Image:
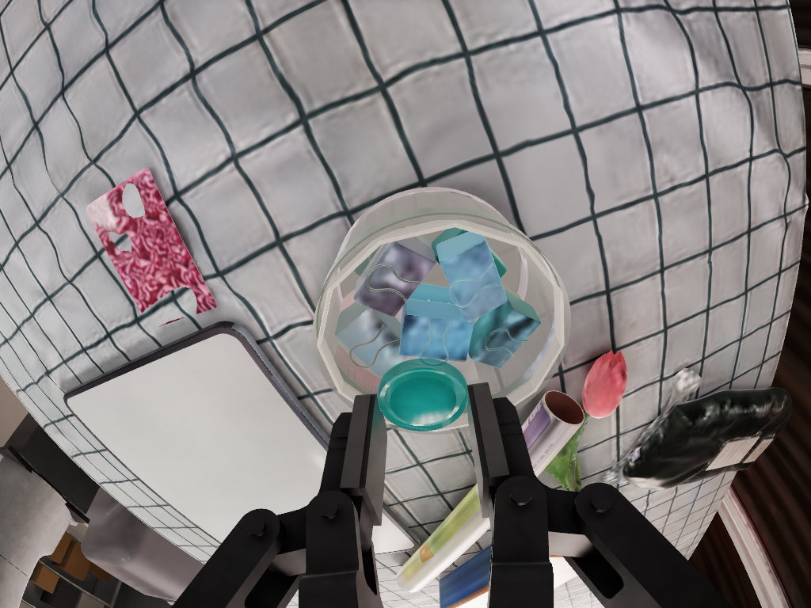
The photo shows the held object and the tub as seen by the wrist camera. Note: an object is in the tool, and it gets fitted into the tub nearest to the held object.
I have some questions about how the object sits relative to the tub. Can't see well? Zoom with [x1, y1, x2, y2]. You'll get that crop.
[170, 110, 630, 570]
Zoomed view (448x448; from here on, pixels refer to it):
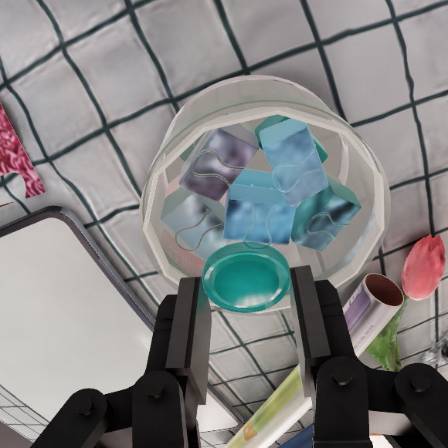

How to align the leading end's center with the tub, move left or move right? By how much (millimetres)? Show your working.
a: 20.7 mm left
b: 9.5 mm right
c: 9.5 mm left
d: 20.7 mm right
Leading end at (246, 273), tub at (267, 230)
Gap along the axis ≈ 22.2 mm
Pushed straight in, it lands at (243, 233)
Its miss has a component of 24.8 px left
Scale that way ≈ 2.62 px/mm
Offset = 24.8 / 2.62 = 9.5 mm
So: b

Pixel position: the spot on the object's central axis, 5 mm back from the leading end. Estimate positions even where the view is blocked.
(246, 283)

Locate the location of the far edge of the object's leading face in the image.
(250, 302)

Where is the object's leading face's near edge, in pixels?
(241, 239)

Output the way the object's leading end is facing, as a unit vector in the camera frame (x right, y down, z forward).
[0.01, -0.51, 0.86]

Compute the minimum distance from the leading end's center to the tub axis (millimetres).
9.5 mm
